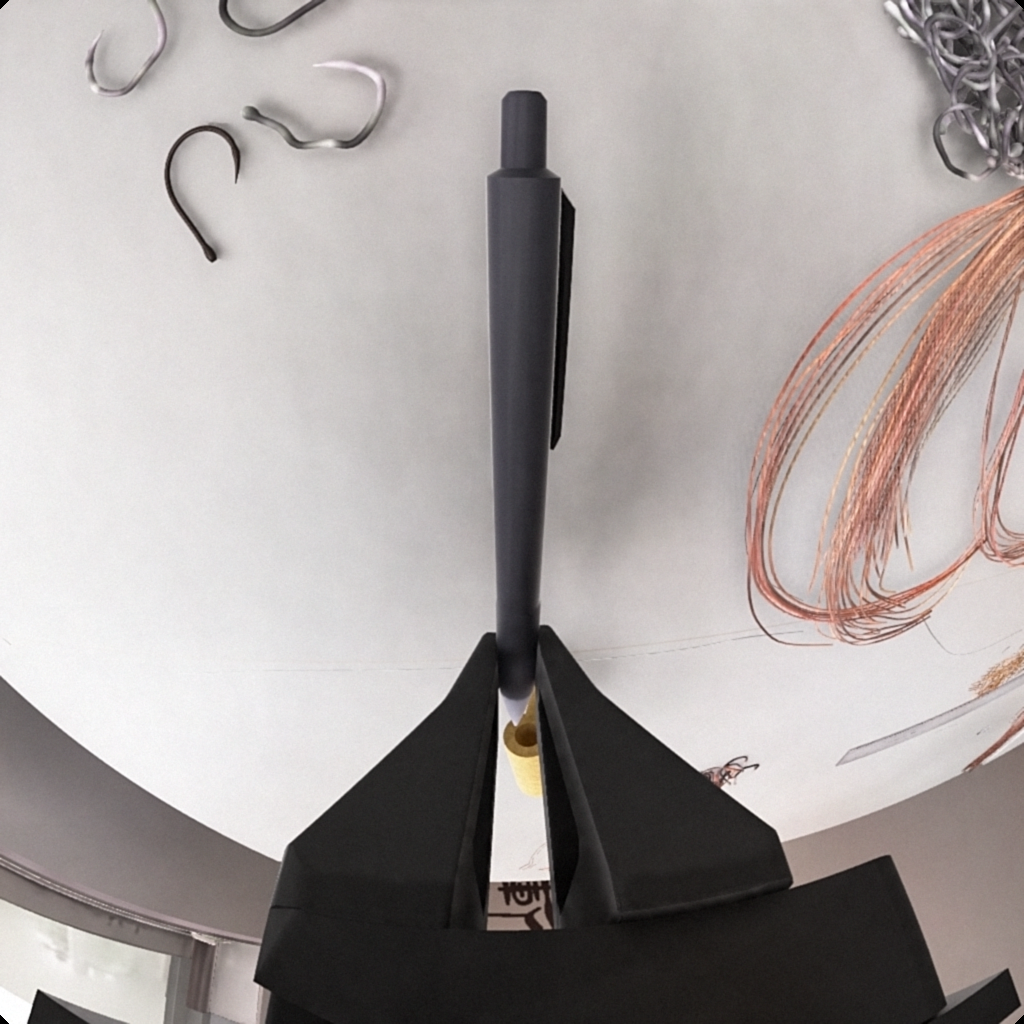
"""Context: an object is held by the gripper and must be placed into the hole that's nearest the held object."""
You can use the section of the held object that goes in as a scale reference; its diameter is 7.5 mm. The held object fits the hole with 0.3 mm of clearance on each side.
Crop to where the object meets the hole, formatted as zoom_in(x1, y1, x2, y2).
zoom_in(470, 660, 570, 760)
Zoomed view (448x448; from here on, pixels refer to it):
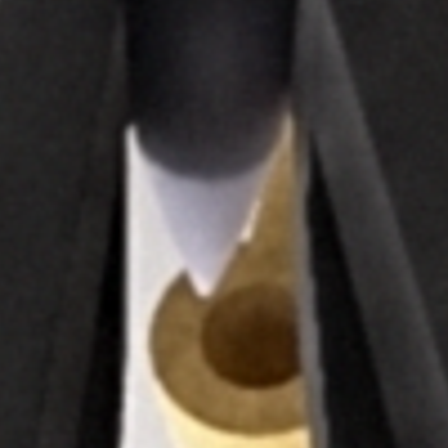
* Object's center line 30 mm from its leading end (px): [213, 69]
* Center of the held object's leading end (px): [205, 290]
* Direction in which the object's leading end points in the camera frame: [-0.01, 0.75, 0.67]

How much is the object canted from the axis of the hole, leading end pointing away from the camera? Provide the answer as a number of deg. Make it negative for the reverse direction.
3

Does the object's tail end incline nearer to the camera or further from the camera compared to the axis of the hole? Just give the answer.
Nearer
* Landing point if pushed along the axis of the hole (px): [218, 344]
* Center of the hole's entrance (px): [260, 335]

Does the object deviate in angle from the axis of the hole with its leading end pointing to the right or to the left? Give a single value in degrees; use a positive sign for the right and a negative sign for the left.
-6

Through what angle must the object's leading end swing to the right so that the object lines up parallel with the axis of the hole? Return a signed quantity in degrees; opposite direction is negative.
6
